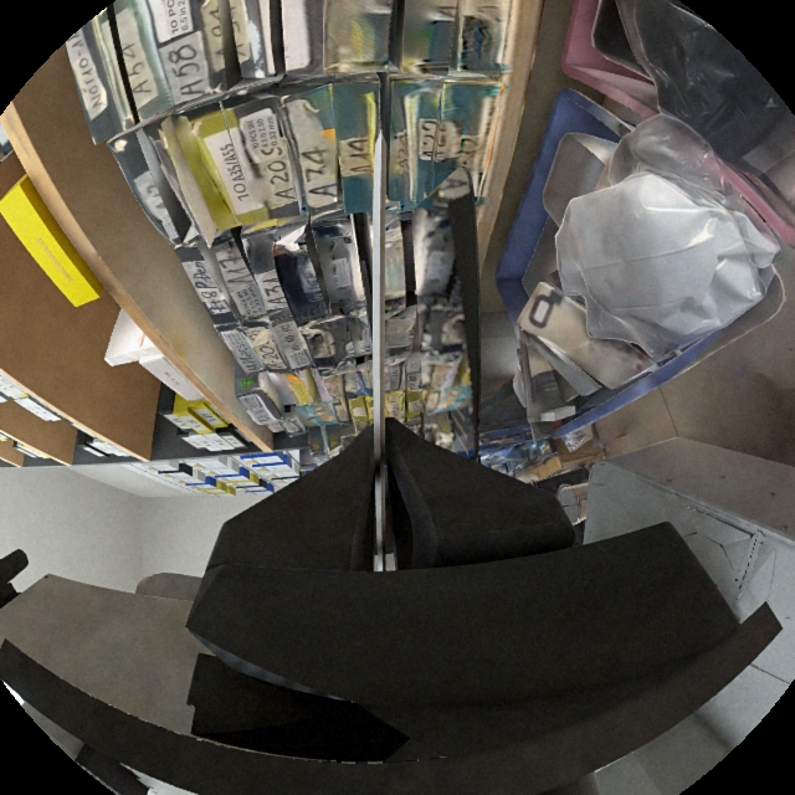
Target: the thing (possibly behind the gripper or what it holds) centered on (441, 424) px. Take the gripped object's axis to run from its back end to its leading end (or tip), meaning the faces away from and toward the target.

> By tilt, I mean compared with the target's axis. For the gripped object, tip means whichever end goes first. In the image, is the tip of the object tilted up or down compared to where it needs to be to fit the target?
down
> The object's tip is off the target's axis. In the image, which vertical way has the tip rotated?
Down
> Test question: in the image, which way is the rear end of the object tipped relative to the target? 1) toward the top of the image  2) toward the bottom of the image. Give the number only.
1
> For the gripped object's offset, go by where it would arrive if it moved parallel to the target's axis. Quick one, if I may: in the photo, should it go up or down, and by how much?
Up, 6.0 mm
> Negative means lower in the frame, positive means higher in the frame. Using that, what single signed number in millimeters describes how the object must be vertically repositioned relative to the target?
+6.0 mm
